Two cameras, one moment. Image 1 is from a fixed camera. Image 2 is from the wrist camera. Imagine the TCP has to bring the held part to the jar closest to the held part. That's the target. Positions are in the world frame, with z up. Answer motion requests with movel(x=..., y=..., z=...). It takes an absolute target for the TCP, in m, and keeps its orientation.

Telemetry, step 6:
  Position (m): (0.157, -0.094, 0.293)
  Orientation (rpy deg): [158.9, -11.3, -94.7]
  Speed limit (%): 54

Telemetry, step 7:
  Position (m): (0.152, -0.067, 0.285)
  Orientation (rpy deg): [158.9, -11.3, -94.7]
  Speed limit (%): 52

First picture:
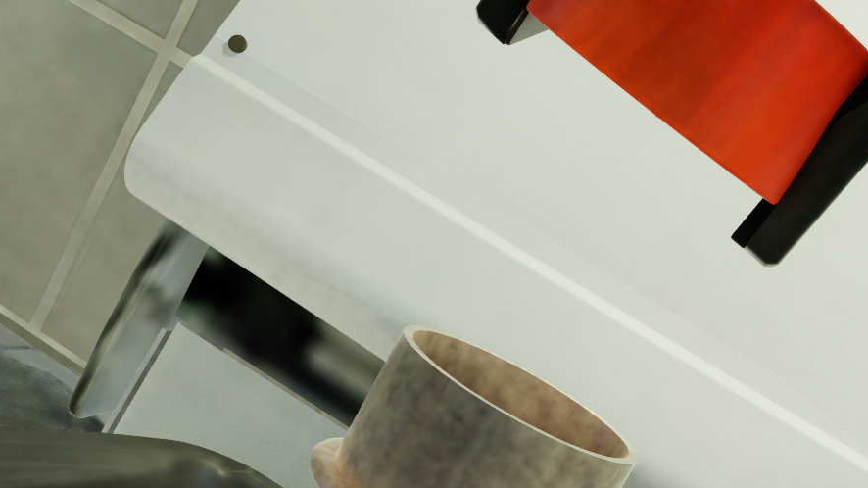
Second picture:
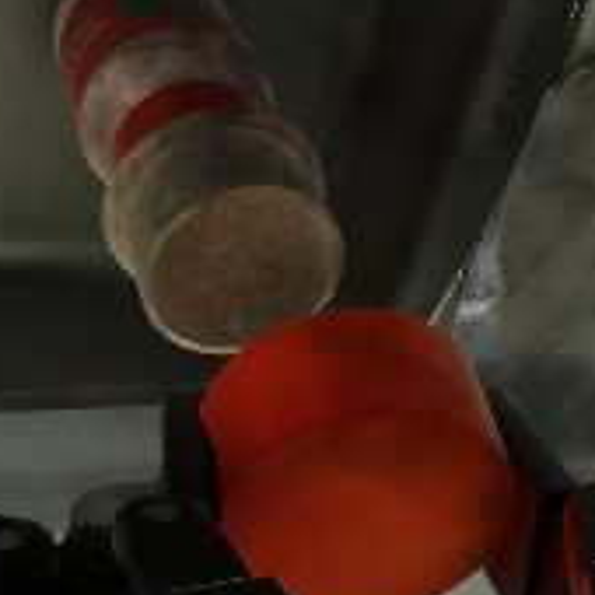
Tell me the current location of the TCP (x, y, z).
(0.152, -0.067, 0.285)

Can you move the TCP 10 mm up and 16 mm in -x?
movel(x=0.136, y=-0.067, z=0.295)

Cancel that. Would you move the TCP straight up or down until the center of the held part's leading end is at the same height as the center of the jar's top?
movel(x=0.152, y=-0.067, z=0.241)
